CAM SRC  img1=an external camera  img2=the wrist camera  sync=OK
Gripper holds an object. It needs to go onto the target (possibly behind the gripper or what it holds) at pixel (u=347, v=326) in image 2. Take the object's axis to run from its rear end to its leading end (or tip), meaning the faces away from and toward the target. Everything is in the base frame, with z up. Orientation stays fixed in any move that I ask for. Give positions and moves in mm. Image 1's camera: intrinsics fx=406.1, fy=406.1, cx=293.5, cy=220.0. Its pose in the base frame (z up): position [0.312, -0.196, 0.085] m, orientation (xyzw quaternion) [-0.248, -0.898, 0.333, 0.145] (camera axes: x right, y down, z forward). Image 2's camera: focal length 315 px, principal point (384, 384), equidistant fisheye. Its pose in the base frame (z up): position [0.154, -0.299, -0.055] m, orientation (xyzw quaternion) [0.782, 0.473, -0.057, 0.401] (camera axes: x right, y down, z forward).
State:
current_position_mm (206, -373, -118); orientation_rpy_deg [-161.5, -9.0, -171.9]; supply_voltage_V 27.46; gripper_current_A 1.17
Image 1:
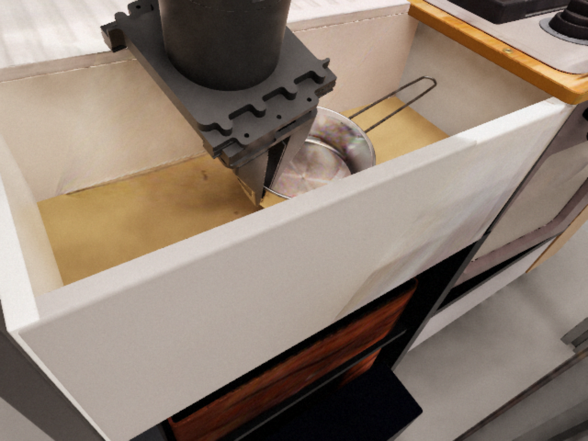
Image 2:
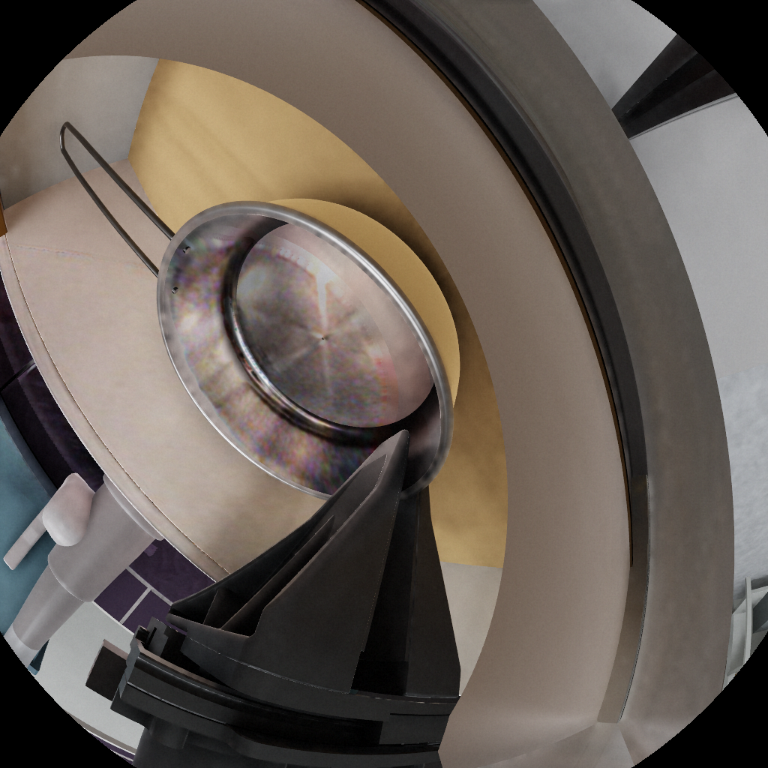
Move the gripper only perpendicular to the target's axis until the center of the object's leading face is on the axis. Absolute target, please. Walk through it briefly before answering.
Now at (206, -373, -118)
Move by (2, 0, 0)
x: 206 + 2 = 208
y: -373 + 0 = -373
z: -118 + 0 = -118
=> (208, -373, -118)
